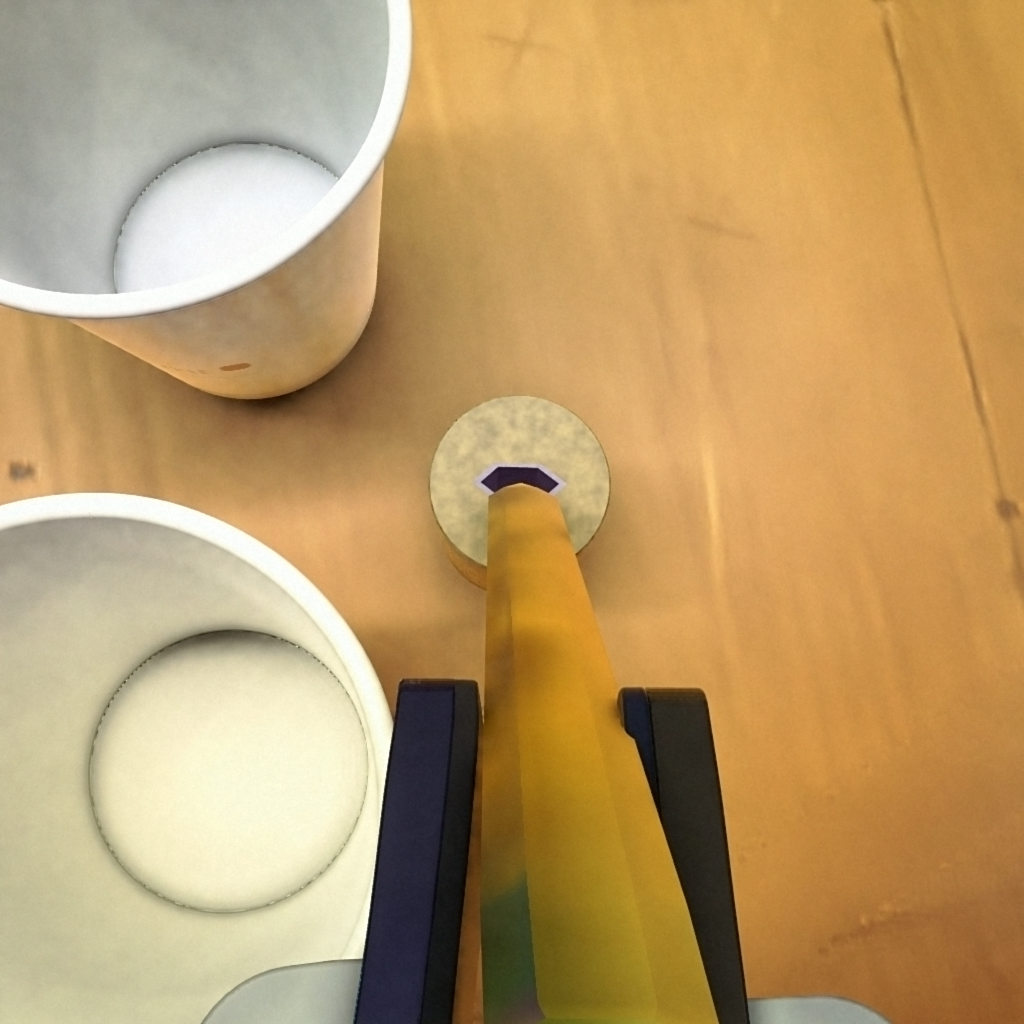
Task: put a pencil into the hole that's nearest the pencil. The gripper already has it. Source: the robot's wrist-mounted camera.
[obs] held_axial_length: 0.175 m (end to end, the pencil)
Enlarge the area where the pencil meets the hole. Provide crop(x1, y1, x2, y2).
crop(410, 380, 610, 580)
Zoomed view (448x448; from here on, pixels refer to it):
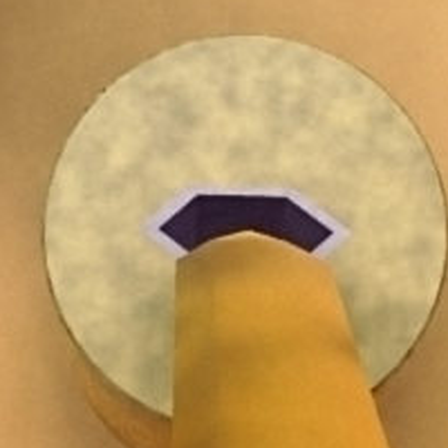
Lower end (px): (248, 232)
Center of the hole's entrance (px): (246, 231)
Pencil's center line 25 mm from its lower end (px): (256, 283)
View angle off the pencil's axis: 9.0°
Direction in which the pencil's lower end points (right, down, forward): [-0.02, -0.18, 0.98]
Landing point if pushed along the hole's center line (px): (248, 233)
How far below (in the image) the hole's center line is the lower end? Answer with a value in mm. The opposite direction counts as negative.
0.2
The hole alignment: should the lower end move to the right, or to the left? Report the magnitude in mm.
0.2 mm left
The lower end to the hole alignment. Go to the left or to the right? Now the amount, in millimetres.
0.2 mm left
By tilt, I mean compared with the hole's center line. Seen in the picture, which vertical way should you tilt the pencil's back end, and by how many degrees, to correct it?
Up, 18.6°
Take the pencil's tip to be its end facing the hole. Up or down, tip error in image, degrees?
Up 18.6°
